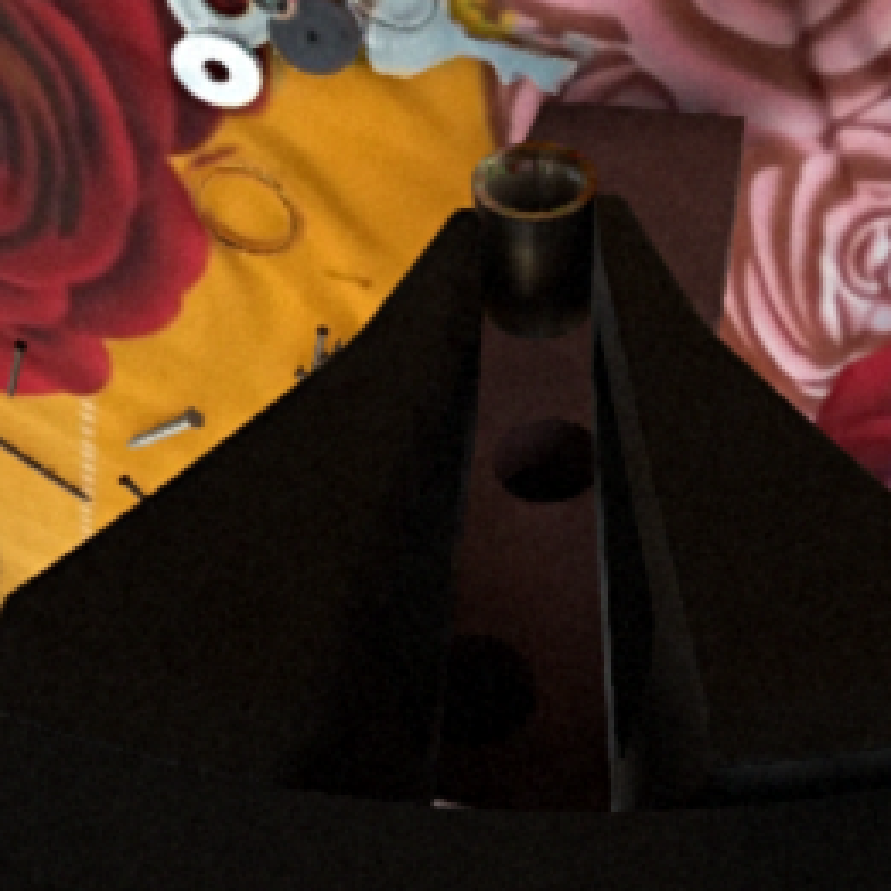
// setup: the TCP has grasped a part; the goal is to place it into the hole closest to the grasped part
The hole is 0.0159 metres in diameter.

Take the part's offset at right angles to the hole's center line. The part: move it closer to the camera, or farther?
Closer
